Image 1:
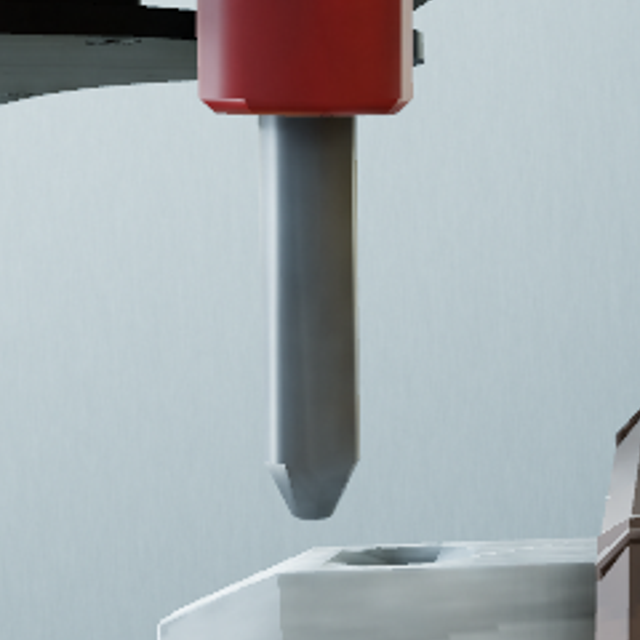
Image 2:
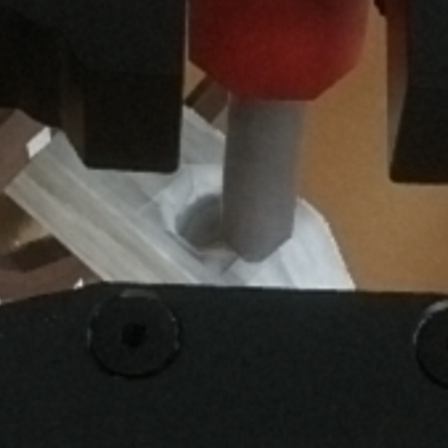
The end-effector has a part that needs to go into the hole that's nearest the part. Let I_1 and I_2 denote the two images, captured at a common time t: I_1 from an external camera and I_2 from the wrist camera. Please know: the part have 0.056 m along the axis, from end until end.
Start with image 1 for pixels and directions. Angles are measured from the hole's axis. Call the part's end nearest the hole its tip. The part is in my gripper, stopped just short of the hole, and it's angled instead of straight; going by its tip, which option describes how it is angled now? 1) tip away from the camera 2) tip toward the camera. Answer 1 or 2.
1
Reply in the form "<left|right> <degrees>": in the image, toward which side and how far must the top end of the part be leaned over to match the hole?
left 3
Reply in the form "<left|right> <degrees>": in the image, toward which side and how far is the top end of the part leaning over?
right 3
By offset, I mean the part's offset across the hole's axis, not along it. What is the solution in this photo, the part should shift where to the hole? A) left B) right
B
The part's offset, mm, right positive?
-5.7 mm
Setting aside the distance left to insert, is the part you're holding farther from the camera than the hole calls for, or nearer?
Farther
